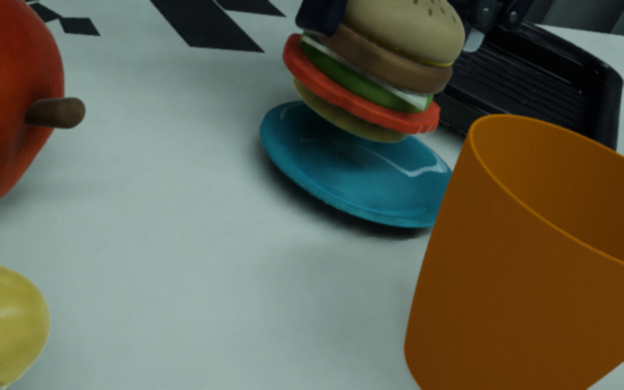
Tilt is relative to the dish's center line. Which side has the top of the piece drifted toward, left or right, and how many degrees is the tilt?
Right, 4.7°

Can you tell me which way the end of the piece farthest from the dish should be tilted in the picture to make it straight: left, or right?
Left

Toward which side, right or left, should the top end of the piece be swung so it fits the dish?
left

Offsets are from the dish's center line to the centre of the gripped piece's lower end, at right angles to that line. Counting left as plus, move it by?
-16 mm

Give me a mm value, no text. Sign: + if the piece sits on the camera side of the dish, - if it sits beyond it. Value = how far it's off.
-17

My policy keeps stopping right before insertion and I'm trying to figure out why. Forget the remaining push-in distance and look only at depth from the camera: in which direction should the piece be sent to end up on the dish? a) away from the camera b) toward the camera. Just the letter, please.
b

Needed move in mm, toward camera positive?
17 mm

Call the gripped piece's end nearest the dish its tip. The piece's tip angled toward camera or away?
toward
